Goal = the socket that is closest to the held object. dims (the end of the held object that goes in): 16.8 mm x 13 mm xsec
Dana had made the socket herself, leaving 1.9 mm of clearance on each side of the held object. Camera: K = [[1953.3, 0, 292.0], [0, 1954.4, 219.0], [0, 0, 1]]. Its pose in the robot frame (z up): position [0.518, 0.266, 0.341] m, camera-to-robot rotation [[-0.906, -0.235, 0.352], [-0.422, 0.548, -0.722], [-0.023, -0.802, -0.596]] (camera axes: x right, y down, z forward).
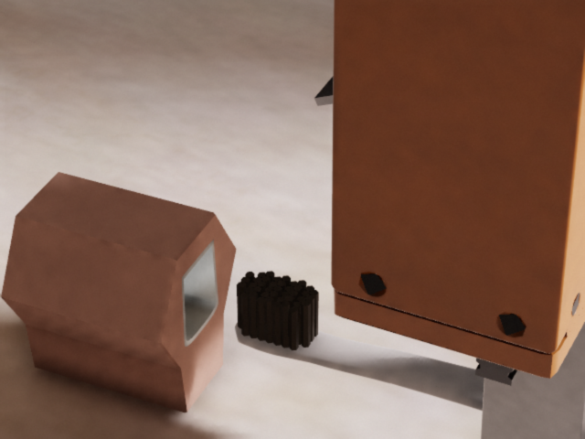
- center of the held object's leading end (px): (237, 303)
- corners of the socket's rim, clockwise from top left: (213, 243), (216, 307), (186, 345), (182, 280)
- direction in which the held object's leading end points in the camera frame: [-0.90, -0.25, 0.35]
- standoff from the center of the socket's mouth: 12.0 mm
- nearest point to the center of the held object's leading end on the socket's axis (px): (242, 306)

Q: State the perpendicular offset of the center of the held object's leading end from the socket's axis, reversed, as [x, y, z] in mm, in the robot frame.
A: [0.0, -2.5, -2.9]

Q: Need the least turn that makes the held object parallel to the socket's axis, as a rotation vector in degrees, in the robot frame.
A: [0, 0, 0]

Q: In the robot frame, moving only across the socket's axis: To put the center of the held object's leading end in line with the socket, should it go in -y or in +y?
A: -y

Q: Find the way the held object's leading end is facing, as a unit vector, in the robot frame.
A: [1.00, -0.01, 0.01]

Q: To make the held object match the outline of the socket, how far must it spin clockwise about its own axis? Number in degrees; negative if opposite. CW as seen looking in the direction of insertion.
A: -1

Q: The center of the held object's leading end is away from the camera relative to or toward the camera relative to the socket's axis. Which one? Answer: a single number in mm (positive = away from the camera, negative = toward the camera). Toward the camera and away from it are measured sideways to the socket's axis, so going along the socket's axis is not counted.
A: -3.8

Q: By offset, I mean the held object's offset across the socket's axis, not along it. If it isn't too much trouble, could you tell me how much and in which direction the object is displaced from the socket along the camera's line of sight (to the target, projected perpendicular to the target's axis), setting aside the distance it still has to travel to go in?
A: 3.8 mm toward the camera

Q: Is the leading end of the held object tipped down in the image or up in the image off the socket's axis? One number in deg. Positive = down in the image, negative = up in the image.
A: -1

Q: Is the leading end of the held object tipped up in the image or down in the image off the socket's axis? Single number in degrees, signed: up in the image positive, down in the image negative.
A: 1
